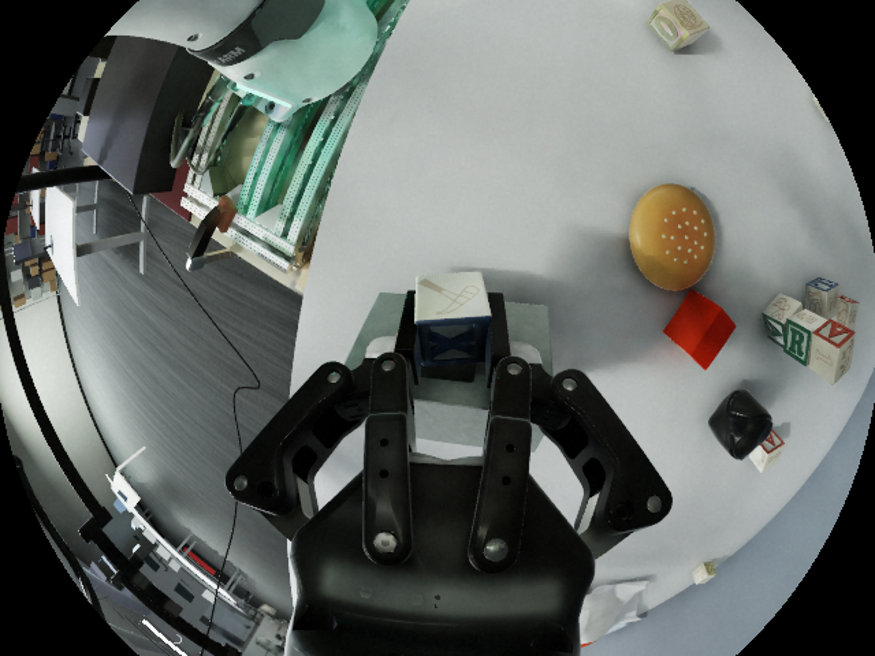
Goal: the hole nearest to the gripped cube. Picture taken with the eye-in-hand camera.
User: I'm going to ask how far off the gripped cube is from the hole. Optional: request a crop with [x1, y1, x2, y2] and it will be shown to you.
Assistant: [350, 260, 510, 420]
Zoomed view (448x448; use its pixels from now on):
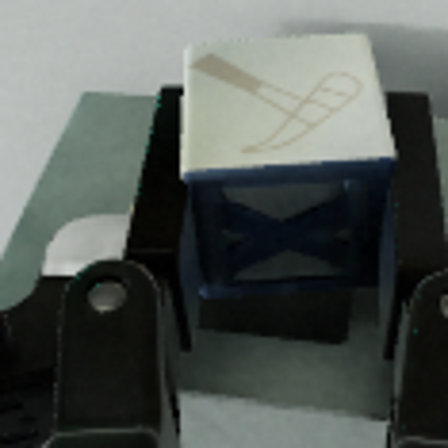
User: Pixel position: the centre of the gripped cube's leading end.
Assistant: (287, 225)
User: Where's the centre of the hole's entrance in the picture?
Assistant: (264, 257)
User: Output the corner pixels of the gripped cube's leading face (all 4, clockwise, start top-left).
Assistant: (200, 169), (361, 159), (385, 290), (200, 302)
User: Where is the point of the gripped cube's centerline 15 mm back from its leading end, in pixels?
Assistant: (285, 163)
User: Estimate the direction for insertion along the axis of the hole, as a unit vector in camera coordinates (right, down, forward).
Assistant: [0.06, 0.70, 0.71]
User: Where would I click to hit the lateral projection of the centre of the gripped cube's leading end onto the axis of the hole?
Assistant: (264, 250)
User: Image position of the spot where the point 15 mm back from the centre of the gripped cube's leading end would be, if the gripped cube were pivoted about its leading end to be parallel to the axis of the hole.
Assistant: (284, 163)
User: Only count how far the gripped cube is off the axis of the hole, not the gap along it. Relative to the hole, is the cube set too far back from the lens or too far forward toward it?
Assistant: Too far back from the lens, 5.1 mm.
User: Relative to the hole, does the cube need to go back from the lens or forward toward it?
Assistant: Forward toward the lens, 5.1 mm.
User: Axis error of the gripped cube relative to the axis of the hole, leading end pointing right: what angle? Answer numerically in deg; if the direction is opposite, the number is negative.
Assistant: -1
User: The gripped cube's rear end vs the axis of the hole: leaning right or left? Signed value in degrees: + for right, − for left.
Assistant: 1
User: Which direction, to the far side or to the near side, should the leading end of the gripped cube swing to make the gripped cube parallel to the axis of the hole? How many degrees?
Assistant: 0°
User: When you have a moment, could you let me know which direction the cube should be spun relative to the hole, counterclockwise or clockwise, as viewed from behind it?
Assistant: Clockwise
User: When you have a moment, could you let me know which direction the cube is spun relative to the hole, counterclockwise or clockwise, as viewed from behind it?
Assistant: Counterclockwise
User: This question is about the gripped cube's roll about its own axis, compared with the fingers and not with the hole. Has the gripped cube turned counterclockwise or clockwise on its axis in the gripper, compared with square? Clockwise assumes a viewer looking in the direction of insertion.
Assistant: counterclockwise
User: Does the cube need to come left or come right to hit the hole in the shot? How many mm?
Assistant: Left, 4.2 mm
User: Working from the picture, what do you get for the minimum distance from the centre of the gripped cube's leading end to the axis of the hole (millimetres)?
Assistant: 6.6
